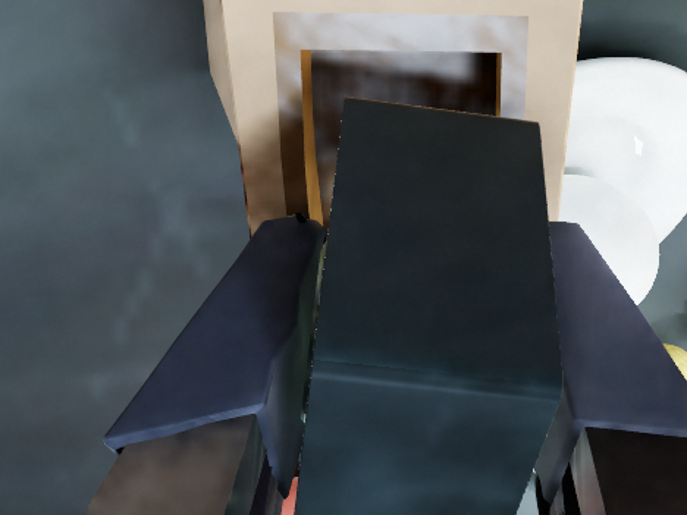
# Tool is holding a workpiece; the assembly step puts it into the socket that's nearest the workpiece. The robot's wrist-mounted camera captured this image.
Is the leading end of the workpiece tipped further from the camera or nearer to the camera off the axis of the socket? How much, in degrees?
4° nearer
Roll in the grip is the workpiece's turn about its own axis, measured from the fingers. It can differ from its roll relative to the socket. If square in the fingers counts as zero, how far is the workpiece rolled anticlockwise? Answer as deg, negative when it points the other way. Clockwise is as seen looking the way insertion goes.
-7
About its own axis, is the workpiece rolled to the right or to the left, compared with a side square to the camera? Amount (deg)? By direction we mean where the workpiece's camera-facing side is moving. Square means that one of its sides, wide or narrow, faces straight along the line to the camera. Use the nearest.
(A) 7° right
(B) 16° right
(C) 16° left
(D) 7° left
A
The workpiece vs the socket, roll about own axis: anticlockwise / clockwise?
clockwise
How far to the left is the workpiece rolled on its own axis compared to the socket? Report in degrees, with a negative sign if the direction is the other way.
-8
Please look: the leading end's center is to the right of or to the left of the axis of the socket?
right
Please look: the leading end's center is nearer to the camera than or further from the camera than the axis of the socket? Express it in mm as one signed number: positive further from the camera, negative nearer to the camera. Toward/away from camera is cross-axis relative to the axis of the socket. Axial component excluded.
+1.5
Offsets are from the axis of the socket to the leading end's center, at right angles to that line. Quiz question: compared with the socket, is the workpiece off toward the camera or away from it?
Away from it
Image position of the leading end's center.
(418, 223)
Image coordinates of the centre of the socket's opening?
(402, 187)
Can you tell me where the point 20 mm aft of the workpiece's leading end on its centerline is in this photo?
(413, 356)
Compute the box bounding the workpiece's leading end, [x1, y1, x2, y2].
[318, 89, 538, 331]
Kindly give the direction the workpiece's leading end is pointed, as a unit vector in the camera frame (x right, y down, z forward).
[0.01, -0.69, 0.73]
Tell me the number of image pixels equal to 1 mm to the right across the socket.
8.3
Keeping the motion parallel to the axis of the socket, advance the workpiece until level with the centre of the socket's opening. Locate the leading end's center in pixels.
(419, 197)
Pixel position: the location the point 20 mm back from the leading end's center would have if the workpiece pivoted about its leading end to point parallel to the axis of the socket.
(415, 346)
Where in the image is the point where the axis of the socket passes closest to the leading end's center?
(401, 212)
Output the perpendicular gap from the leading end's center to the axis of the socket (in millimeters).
2.6
